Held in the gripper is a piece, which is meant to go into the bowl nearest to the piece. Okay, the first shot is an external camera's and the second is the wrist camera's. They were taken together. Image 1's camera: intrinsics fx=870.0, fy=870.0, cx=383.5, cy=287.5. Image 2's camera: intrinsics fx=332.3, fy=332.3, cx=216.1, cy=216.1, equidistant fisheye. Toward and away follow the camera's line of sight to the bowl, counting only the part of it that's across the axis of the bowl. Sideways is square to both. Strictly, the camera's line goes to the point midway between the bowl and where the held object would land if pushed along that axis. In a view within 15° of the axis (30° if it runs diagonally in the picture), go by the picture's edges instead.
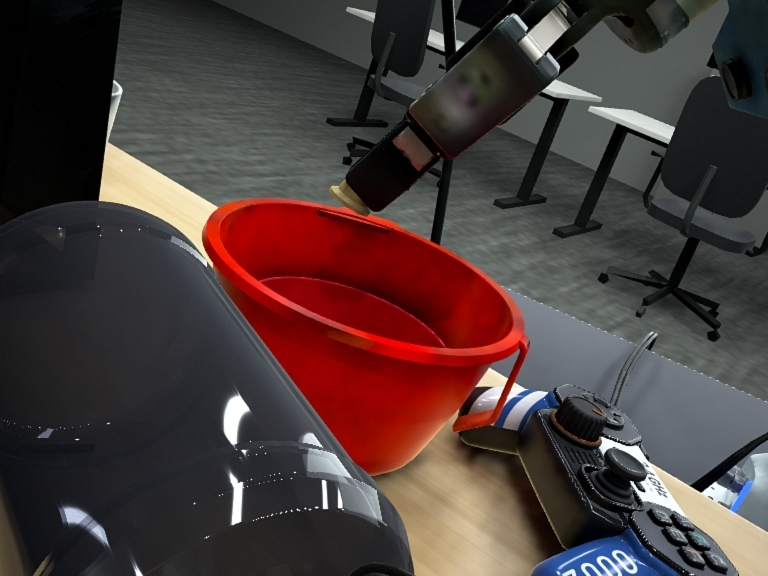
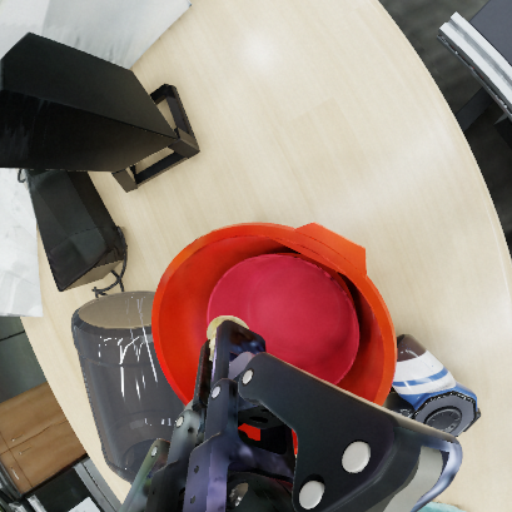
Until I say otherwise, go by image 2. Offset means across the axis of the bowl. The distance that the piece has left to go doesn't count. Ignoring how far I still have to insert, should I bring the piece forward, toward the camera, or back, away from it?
I should bring it back.
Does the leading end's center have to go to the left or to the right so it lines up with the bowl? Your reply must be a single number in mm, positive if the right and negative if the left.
+18.7
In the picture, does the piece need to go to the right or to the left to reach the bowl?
It needs to go to the right.
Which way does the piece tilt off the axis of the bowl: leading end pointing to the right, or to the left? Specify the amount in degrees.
Left, 15.1°
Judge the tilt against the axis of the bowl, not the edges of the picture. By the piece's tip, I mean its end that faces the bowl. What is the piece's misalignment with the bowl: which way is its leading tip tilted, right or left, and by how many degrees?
Left, 15.1 degrees
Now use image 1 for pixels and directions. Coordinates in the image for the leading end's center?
(348, 202)
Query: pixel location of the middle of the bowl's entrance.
(369, 267)
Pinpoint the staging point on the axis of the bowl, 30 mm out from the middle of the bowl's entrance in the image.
(391, 205)
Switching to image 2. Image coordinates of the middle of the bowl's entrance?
(257, 358)
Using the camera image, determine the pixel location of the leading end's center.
(229, 334)
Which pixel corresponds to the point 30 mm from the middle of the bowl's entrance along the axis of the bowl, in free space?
(232, 386)
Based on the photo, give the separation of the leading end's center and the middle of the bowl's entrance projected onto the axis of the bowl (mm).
20.5 mm
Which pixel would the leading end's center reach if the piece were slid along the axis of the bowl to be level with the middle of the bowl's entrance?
(246, 318)
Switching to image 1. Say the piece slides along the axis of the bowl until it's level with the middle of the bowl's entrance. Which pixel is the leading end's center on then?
(335, 243)
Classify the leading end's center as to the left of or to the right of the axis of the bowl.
Left
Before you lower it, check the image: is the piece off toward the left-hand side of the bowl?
Yes
